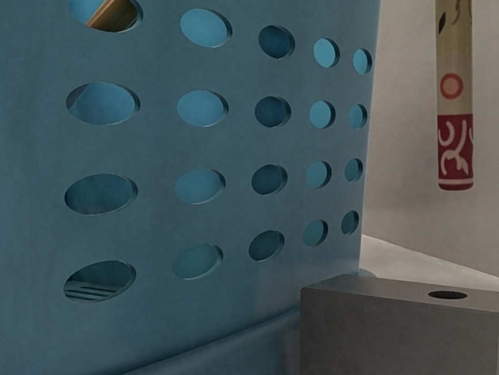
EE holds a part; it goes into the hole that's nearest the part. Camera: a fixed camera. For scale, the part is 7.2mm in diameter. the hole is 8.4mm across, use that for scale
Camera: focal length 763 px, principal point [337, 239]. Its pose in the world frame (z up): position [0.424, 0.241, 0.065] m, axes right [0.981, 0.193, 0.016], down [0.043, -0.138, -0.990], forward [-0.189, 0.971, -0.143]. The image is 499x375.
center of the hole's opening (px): [447, 295]
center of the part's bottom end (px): [456, 189]
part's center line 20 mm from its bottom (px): [454, 91]
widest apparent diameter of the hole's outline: 40 px
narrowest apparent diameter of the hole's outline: 8 px
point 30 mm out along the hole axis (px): [452, 154]
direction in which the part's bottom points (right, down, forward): [0.04, 0.98, 0.18]
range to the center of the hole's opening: 16.6 cm
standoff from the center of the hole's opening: 23 mm
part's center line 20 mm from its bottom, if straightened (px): [459, 91]
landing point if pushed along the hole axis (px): [452, 296]
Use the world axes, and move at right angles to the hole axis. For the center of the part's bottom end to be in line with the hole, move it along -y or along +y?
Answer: +y
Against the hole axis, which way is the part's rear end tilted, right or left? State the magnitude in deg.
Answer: 3 degrees left
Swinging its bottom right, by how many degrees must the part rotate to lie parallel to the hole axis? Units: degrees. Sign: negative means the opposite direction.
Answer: -3
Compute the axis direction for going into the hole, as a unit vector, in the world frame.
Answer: [0.00, 0.00, -1.00]
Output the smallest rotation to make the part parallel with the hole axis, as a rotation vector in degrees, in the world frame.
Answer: [-3, 3, 0]
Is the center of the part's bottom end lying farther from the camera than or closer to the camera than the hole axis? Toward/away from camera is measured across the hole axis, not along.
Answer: closer
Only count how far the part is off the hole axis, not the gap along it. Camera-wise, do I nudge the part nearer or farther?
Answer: farther
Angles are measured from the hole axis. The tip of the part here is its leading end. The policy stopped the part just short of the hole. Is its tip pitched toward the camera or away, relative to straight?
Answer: Its tip is pitched away from the camera.
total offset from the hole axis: 2 mm
